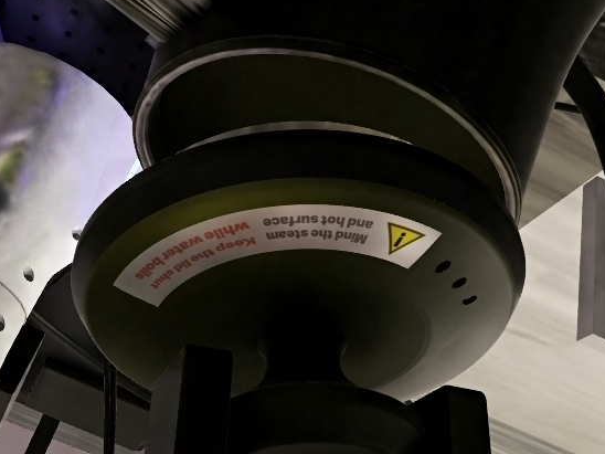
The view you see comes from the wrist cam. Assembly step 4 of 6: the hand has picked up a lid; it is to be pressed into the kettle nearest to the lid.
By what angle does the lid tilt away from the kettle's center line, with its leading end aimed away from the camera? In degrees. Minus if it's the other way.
9

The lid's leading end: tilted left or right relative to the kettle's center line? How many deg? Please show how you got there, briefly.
Leading end at [298, 247]
30 mm back along its center line: [304, 391]
If it were straight, that would be at [253, 394]
The difference has a component of 47.2 px right
At about 5.92 px/mm, that's 47.2 / 5.92 = 8.0 mm
Its tail end leans asin(8.0 / 30) = 15° that way, so its leading end points left
=> 15° left
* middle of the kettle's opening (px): [317, 190]
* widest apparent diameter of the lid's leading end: 358 px
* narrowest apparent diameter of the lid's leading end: 221 px
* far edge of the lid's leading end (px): [276, 340]
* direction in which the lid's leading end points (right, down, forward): [-0.04, -0.70, 0.71]
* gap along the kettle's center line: 14.7 mm
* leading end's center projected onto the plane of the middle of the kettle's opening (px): [317, 188]
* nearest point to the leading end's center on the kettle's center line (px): [299, 249]
